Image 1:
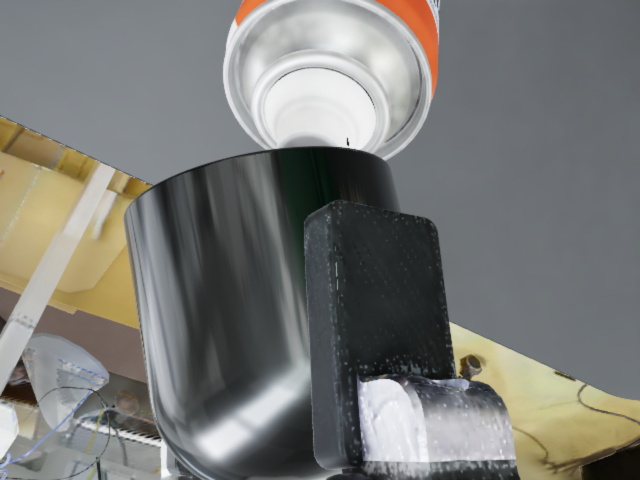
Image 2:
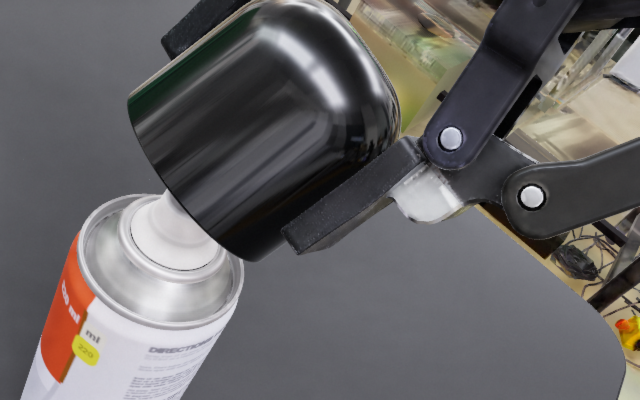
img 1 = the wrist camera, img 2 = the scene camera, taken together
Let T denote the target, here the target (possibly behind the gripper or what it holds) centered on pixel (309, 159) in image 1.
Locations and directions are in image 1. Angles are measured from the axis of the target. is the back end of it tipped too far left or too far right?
right

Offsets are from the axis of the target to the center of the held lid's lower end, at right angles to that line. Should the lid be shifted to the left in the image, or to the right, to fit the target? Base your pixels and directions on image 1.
It should be shifted to the right.

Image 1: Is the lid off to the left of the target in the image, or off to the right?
It's off to the left.

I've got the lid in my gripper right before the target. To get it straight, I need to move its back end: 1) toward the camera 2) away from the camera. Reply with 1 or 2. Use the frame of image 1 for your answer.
1

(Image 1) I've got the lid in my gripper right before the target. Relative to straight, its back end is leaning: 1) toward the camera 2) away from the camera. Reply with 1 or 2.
2

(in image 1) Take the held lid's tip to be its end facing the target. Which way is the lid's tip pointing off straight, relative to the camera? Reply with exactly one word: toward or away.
toward
